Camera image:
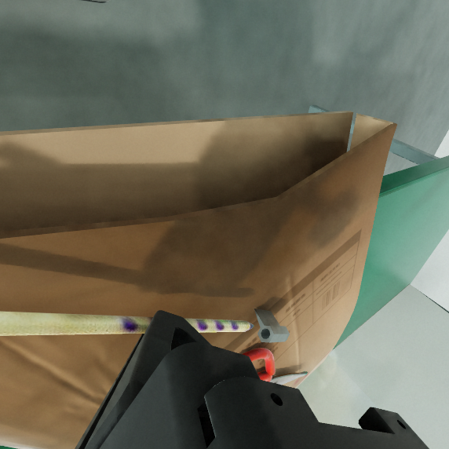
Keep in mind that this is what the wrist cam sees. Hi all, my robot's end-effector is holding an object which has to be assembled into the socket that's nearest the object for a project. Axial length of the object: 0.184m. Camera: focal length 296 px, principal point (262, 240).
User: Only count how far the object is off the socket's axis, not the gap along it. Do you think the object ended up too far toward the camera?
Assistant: Yes
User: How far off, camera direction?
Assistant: 4.4 mm too close to the camera.
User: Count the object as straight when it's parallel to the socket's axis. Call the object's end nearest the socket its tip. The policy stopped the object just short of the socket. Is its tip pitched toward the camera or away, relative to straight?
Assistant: Its tip is pitched toward the camera.
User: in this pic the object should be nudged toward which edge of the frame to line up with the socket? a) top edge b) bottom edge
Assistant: b
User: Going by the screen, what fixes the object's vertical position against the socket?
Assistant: Bring it lower
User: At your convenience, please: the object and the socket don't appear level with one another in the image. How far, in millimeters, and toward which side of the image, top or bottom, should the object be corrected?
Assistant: Toward the bottom, 5.2 mm
